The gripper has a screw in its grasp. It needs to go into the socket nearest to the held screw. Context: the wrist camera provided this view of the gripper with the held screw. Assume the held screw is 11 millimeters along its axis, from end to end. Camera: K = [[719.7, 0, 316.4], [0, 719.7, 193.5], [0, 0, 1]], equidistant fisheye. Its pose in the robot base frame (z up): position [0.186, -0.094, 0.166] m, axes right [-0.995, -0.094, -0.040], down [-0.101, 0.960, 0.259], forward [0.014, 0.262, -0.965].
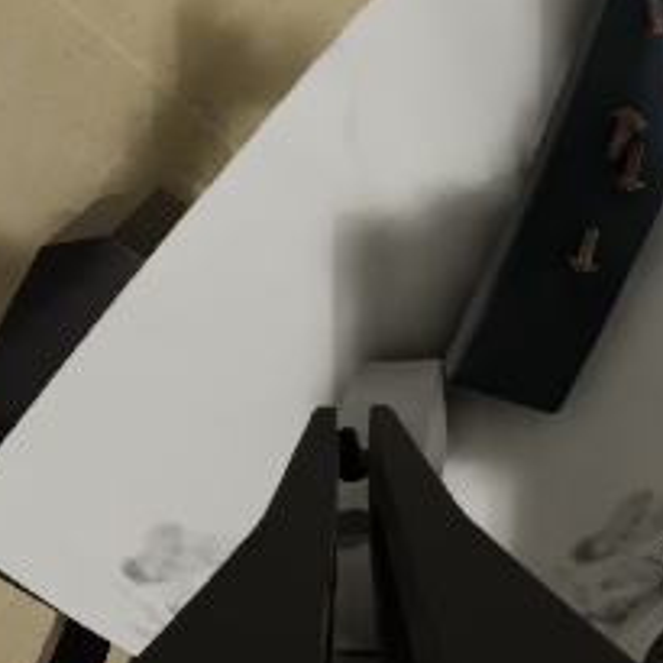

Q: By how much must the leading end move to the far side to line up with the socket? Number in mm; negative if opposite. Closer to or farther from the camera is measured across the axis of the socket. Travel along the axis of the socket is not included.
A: +7.2
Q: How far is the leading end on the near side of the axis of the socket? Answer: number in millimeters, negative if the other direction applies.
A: +7.2
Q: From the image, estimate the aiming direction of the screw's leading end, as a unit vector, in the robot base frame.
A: [-0.22, 0.92, -0.33]
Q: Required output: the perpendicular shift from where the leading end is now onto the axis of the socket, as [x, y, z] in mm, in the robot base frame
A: [3.3, 0.8, -6.9]
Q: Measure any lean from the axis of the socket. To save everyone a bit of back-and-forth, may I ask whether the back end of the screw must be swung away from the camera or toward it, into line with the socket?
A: Away
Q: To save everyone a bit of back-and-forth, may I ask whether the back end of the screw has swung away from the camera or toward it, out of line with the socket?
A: Toward
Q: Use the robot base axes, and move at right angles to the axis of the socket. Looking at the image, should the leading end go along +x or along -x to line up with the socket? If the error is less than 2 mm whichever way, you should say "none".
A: +x
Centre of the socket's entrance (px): (347, 528)
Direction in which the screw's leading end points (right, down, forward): [0.15, 0.82, 0.56]
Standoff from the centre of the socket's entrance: 18.7 mm
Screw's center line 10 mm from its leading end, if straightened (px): (345, 418)
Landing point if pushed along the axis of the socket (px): (366, 551)
